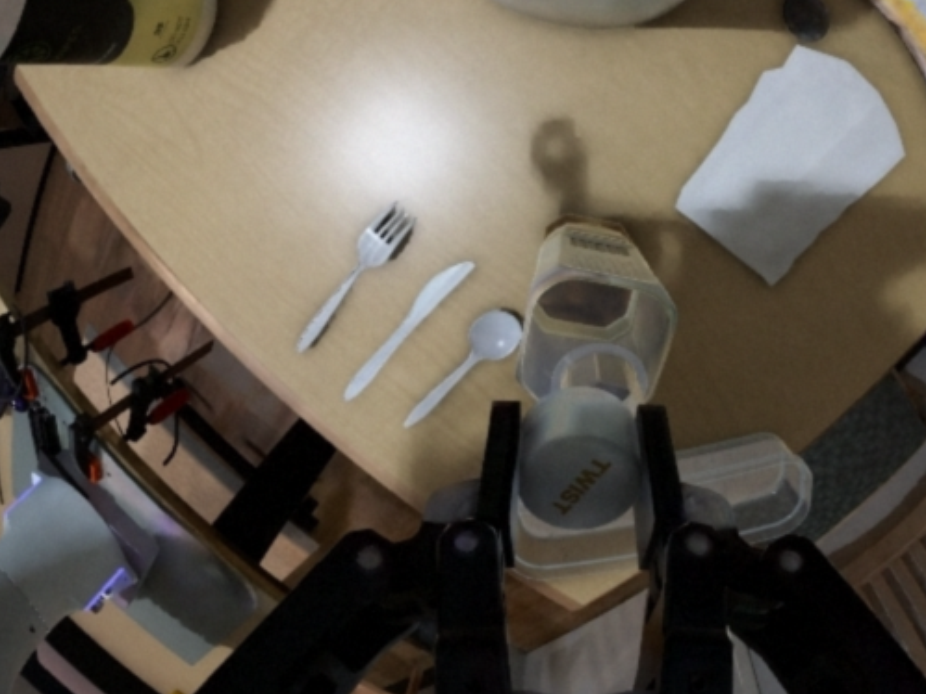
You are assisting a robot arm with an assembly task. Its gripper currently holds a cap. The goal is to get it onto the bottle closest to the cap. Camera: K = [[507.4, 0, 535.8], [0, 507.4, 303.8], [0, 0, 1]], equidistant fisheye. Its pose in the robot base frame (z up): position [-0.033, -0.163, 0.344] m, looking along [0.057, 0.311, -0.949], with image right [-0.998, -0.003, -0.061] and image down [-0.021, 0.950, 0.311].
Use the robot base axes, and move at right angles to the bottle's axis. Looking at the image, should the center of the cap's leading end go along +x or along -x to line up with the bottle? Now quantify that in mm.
-x, 7.6 mm
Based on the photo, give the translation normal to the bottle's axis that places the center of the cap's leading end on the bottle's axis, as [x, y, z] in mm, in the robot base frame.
[-7.6, 2.5, 0.0]
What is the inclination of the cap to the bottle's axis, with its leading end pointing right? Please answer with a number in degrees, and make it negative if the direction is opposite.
0
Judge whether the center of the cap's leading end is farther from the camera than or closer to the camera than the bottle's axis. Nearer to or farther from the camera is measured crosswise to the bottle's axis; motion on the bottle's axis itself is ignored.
Closer
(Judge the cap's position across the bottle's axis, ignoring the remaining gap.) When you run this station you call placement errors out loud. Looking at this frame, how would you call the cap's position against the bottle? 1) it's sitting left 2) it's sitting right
1
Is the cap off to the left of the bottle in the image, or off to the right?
It's off to the left.
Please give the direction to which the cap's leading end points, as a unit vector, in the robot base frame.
[0.00, 0.01, -1.00]
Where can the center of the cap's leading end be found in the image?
x=577, y=437
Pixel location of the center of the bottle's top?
x=602, y=417
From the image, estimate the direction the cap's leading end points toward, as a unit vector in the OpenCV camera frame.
[0.06, -0.30, 0.95]
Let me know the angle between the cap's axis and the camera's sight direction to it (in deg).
33 degrees
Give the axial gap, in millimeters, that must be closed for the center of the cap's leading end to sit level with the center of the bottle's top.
15.0 mm
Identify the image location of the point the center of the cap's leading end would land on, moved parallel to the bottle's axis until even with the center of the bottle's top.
x=577, y=410
